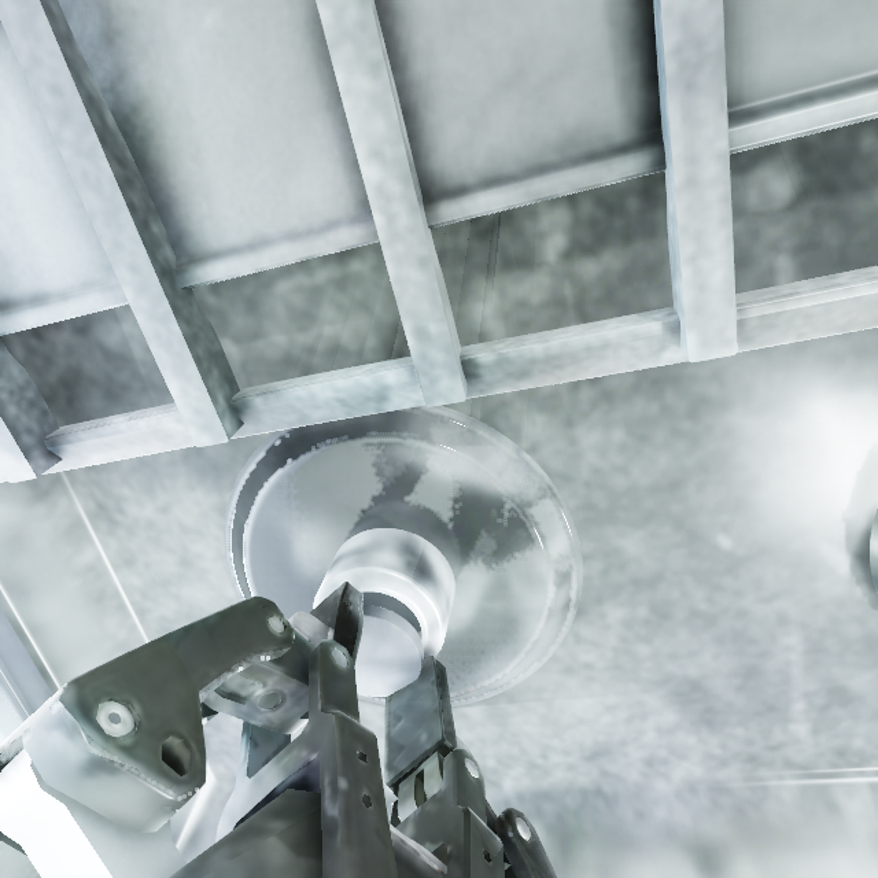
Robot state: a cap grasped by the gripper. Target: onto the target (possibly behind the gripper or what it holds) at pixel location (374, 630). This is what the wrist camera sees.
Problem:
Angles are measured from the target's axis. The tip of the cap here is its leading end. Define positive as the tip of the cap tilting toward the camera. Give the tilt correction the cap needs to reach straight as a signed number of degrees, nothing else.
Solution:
-3.1
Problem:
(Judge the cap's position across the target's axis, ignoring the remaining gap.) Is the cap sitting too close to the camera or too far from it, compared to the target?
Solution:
Too far
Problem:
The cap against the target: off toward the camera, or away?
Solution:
away
